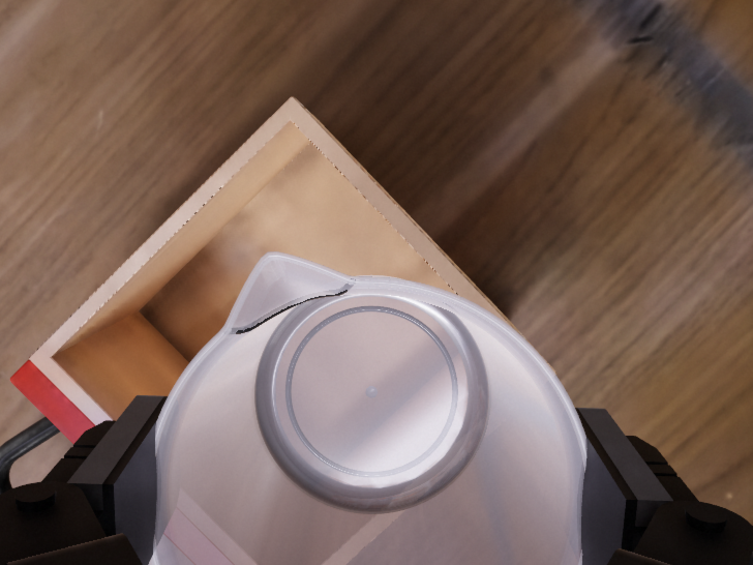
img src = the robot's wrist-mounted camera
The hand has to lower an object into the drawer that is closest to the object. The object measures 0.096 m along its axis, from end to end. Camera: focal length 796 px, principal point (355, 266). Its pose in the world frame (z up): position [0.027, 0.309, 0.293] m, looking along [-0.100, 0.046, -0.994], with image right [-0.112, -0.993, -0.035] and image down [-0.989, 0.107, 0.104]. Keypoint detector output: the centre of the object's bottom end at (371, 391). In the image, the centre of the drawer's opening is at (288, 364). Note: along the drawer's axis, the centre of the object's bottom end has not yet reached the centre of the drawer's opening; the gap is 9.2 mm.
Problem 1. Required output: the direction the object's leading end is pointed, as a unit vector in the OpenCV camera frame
[0.03, -0.04, 1.00]
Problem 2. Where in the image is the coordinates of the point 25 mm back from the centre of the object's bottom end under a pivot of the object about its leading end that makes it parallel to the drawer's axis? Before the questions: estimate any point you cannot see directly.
(370, 416)
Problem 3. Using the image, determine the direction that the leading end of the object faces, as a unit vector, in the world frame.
[-0.06, 0.02, -1.00]
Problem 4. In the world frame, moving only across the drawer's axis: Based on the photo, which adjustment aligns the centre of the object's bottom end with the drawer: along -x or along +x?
+x
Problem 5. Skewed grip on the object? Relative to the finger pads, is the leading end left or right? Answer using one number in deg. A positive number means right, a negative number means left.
1
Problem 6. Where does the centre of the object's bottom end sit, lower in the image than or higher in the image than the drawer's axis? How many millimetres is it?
5.4 mm lower
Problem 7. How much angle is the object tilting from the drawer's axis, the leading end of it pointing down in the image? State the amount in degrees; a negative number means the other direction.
4
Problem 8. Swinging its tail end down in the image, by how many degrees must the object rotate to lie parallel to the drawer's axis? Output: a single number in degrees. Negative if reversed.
4
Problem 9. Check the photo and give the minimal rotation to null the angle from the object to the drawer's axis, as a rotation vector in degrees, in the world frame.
[-1, -4, 0]
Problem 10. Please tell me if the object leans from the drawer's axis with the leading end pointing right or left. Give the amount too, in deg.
0 degrees
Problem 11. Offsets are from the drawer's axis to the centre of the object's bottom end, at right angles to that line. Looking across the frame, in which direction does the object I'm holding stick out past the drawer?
To the right.
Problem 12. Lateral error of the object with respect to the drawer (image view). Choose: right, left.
Right
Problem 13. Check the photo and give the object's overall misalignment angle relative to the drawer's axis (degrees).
4
